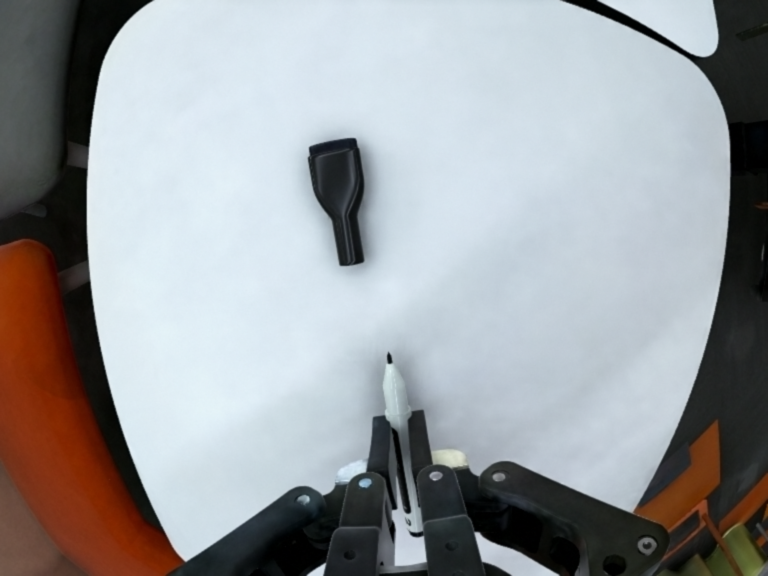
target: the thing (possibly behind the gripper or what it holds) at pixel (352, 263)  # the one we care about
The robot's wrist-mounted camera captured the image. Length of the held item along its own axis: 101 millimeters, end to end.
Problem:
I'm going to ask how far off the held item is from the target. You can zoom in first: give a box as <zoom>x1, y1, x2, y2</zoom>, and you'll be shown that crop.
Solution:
<zoom>270, 230, 510, 470</zoom>
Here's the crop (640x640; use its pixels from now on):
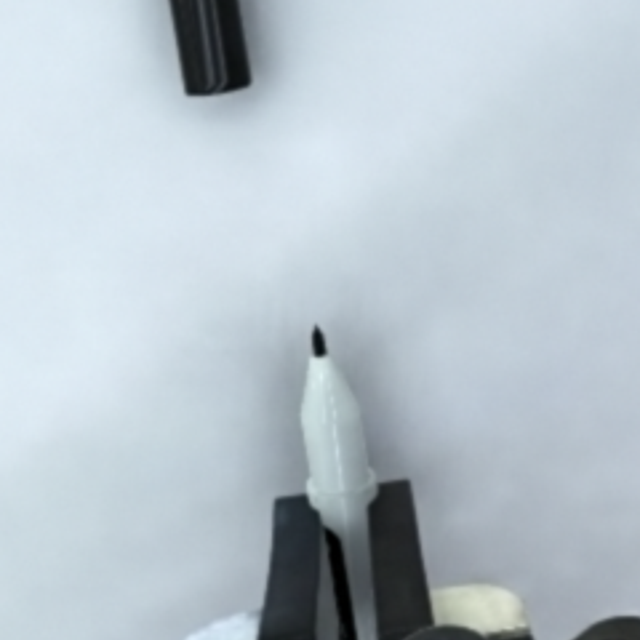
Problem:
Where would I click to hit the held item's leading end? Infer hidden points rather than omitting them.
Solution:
(315, 322)
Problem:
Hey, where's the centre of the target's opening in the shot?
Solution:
(219, 89)
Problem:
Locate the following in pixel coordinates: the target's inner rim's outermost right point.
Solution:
(248, 84)
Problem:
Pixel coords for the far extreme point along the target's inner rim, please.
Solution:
(219, 85)
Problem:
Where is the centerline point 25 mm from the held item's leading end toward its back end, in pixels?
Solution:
(340, 475)
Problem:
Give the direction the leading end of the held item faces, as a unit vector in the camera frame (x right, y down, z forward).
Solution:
[-0.16, -0.98, -0.14]
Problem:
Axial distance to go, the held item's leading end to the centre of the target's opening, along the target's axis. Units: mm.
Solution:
33.8 mm
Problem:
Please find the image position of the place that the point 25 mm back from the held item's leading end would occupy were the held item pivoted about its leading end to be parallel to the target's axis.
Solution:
(339, 469)
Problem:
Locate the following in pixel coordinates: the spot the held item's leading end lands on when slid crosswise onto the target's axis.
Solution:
(257, 305)
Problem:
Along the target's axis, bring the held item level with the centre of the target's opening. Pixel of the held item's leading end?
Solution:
(277, 90)
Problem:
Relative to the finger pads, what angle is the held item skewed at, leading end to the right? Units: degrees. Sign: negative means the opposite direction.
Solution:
0
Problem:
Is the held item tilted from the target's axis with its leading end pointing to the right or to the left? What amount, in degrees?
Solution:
0 deg
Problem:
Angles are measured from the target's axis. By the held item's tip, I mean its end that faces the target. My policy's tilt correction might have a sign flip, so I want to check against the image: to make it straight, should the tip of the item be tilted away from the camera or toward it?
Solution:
The tip should be tilted toward the camera.
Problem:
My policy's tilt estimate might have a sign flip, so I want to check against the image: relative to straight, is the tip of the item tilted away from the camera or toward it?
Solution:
The tip is tilted away from the camera.
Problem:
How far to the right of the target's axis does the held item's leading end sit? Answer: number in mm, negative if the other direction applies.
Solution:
8.0
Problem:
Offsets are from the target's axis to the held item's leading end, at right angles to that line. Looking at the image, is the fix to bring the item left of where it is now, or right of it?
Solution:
The fix is to bring it left.
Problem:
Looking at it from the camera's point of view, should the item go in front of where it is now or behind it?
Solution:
behind
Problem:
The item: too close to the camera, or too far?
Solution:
Too close
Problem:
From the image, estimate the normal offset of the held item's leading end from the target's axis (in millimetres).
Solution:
13.3
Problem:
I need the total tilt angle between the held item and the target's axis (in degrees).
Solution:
5
